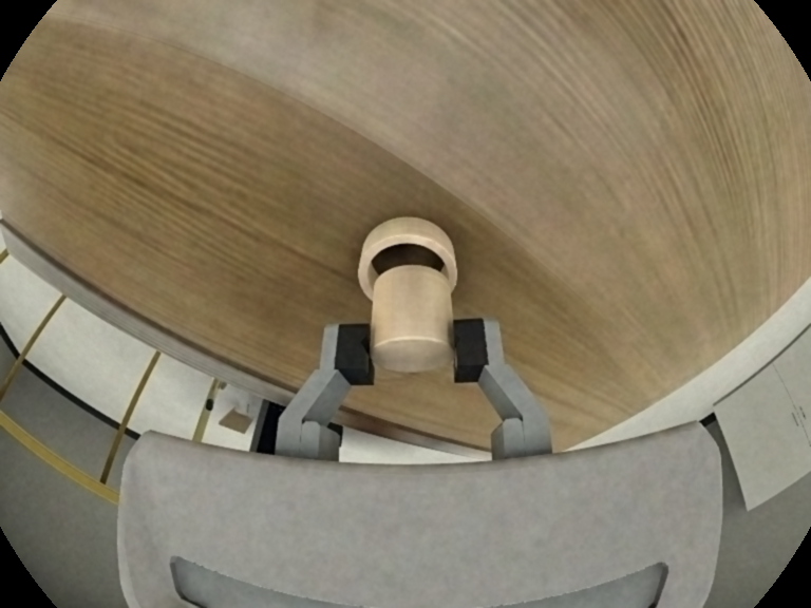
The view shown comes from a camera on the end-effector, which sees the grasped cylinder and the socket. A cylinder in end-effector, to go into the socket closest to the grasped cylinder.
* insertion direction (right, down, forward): [0.02, -0.69, 0.72]
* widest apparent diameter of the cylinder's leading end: 76 px
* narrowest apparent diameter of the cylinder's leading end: 44 px
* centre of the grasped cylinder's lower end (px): [411, 288]

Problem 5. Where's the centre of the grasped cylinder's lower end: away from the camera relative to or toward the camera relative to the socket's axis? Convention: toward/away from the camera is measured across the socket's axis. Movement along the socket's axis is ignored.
toward

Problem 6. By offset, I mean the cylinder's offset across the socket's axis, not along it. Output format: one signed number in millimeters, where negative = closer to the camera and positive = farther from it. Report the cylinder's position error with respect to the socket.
-0.8
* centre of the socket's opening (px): [407, 277]

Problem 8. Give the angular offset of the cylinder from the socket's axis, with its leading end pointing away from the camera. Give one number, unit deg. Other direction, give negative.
-13

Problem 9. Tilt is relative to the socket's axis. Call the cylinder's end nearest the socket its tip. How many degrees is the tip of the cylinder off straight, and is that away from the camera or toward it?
13°, toward the camera
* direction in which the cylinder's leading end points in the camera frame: [0.00, -0.84, 0.54]

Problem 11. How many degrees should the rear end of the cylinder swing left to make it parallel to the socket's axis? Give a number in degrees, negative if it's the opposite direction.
1

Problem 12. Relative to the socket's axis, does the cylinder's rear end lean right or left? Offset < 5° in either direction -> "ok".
ok
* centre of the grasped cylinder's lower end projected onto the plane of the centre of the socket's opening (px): [412, 276]
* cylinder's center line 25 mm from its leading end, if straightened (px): [411, 338]
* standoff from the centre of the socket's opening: 7.2 mm
